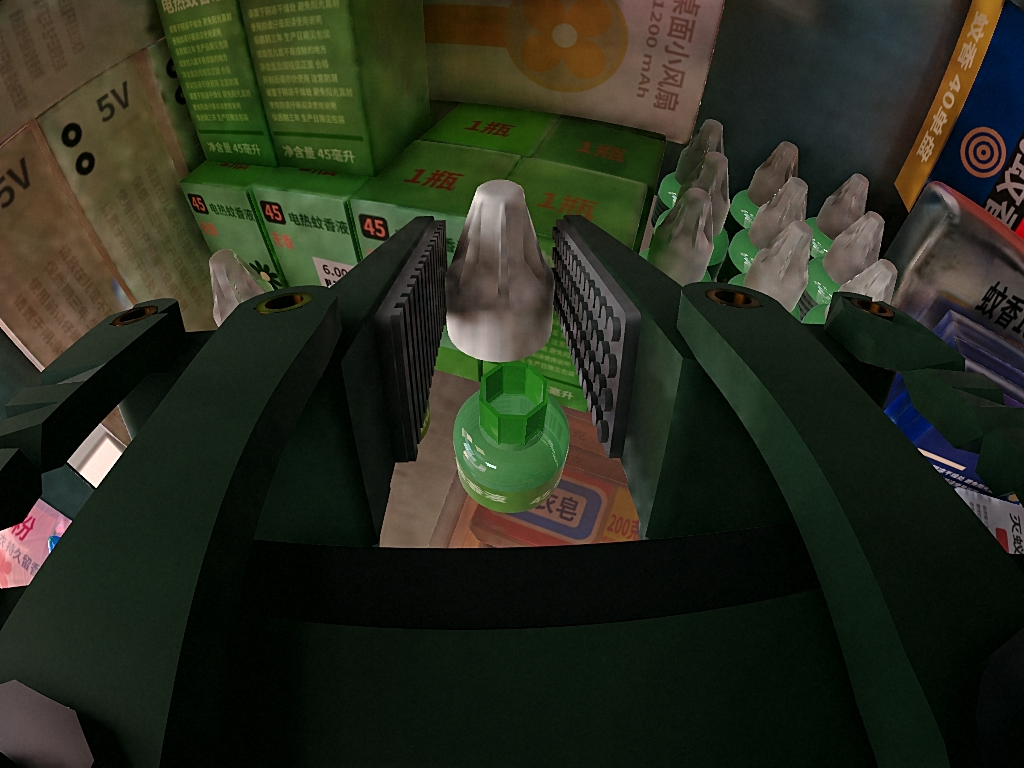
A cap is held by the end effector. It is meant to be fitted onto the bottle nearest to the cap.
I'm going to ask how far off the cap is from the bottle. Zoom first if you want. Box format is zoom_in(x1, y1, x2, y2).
zoom_in(320, 90, 670, 440)
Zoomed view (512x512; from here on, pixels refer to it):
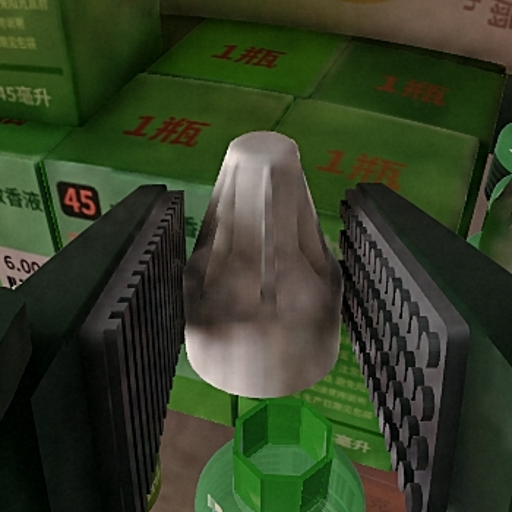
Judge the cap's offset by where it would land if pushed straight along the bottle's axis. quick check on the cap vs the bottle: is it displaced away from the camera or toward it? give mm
away from the camera, 2.5 mm
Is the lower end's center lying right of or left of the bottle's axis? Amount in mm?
Left, 4.5 mm
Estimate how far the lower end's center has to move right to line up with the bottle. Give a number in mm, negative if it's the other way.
4.5
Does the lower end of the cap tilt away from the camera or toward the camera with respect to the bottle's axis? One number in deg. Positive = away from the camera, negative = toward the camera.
-6
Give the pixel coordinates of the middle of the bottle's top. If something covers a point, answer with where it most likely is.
[283, 438]
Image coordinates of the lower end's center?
[262, 343]
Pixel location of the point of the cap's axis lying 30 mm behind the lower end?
[263, 196]
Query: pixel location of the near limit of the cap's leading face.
[260, 399]
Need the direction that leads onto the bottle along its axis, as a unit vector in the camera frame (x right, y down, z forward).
[-0.03, 0.57, 0.82]
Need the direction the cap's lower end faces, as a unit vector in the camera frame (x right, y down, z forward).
[-0.02, 0.66, 0.75]
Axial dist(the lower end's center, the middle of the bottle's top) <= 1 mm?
No
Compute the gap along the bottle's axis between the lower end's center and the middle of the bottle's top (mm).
25.8 mm
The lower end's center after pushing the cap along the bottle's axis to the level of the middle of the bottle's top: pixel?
[262, 427]
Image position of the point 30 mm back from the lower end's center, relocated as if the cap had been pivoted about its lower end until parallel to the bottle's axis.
[264, 208]
